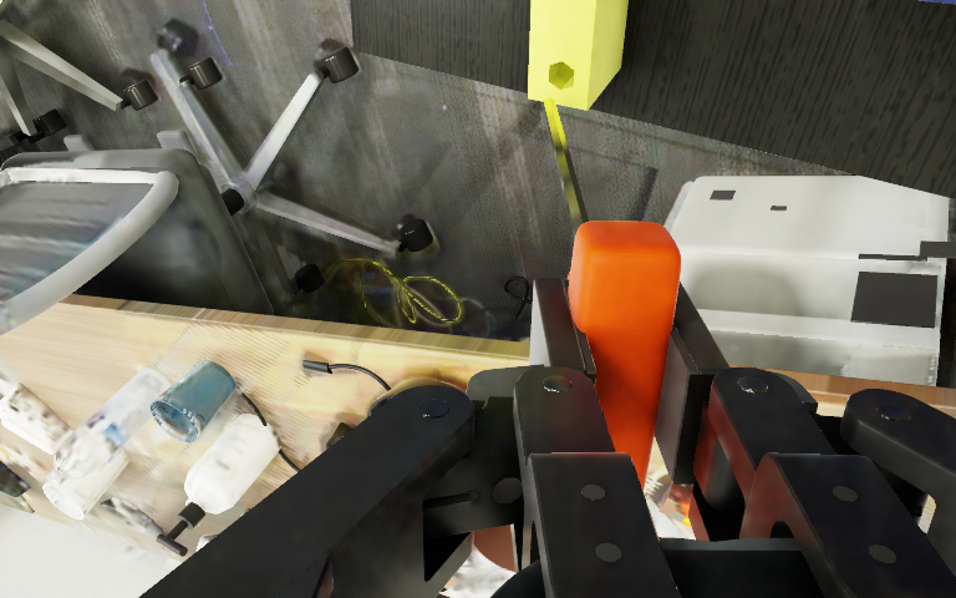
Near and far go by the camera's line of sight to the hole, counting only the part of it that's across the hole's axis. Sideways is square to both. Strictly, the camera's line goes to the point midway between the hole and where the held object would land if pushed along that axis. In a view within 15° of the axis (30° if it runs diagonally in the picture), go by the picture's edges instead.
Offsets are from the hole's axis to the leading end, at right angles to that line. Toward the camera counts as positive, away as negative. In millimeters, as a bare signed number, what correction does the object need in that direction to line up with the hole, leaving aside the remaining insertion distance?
7.8
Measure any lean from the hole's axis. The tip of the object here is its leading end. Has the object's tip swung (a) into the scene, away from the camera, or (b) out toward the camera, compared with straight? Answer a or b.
a
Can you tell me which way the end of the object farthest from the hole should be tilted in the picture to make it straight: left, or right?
Left
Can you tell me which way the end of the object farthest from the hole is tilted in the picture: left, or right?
Right
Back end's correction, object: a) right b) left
b
